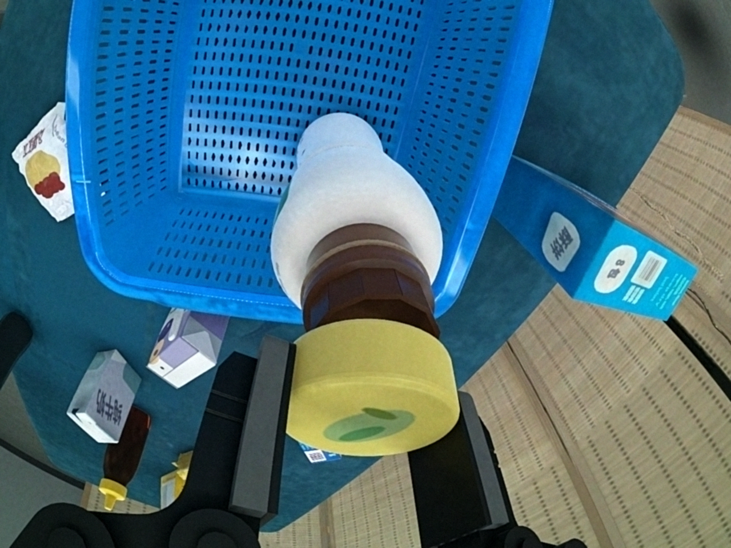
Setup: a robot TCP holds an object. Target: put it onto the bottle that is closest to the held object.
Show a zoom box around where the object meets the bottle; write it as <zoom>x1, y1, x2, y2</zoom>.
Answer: <zoom>250, 230, 520, 500</zoom>
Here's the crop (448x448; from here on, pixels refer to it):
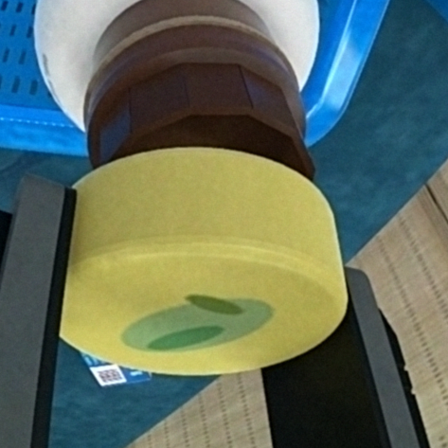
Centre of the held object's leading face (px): (194, 235)
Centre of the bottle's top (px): (208, 193)
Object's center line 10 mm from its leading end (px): (193, 295)
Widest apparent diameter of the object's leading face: 277 px
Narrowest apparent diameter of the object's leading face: 155 px
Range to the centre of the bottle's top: 9.0 cm
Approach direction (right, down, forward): [-0.11, -0.54, 0.83]
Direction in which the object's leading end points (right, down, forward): [0.00, -0.65, 0.76]
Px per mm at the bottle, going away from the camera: 4.4
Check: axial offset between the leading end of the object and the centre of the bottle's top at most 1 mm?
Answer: No
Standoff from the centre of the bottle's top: 8.3 mm
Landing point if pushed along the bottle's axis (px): (187, 194)
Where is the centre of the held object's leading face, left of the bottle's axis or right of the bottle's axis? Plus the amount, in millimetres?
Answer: 3.1 mm left
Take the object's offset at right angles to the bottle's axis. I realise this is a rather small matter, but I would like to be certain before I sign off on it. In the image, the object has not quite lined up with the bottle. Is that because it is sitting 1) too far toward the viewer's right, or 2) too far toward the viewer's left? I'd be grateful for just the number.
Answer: 2
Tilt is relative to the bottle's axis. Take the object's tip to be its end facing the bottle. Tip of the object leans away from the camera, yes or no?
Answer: No
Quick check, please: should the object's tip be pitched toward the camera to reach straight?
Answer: No
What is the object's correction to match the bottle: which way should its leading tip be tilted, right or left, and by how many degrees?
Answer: Left, 7 degrees
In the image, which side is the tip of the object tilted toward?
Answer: Right
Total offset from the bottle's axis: 3.2 mm
